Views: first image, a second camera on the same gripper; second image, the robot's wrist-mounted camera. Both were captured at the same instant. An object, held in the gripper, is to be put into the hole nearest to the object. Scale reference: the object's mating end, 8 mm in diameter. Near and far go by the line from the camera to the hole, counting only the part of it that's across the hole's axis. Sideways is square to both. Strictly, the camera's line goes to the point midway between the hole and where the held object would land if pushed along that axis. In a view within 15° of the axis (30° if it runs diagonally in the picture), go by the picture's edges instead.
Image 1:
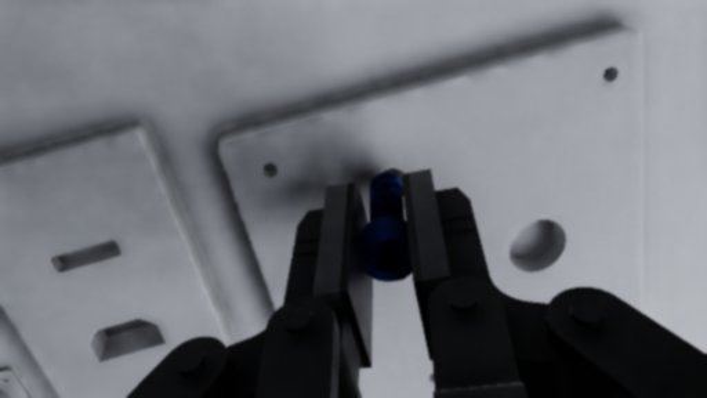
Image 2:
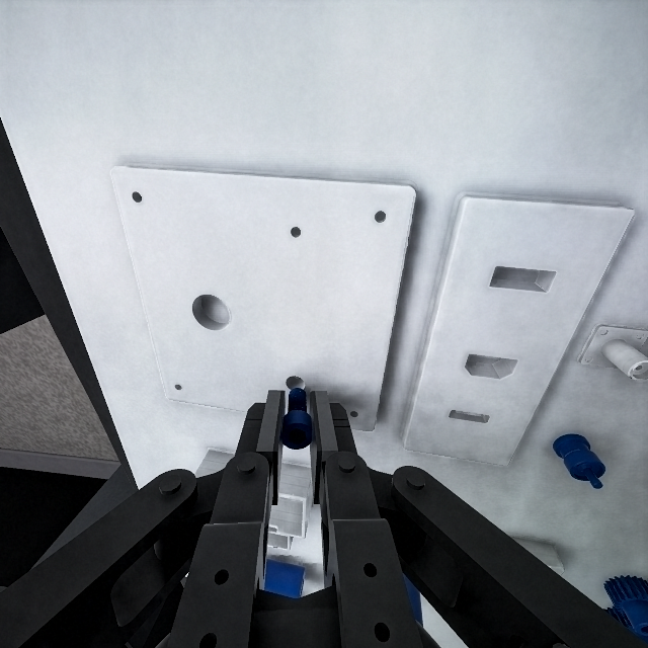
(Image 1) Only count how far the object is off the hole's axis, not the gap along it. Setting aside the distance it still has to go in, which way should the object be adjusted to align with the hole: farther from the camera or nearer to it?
Farther
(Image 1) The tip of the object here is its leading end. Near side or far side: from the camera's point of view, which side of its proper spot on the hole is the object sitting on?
Near side
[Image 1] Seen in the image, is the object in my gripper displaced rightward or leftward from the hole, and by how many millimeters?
Leftward, 1 mm
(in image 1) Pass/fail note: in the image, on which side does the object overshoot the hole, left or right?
Left
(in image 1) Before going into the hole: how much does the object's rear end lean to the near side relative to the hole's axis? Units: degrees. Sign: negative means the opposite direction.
-4.9
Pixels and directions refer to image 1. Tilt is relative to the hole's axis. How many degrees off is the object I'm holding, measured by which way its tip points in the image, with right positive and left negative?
14.6°
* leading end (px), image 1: x=385, y=185
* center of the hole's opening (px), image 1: x=391, y=185
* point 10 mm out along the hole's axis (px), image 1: x=400, y=201
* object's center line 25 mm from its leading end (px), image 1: x=388, y=251
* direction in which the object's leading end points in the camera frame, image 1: [0.02, -0.60, 0.80]
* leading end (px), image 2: x=297, y=394
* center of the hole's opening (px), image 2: x=295, y=384
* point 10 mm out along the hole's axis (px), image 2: x=289, y=398
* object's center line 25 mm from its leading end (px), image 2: x=297, y=430
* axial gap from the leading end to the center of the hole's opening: 4 mm
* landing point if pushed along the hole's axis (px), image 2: x=299, y=388
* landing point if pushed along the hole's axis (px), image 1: x=382, y=179
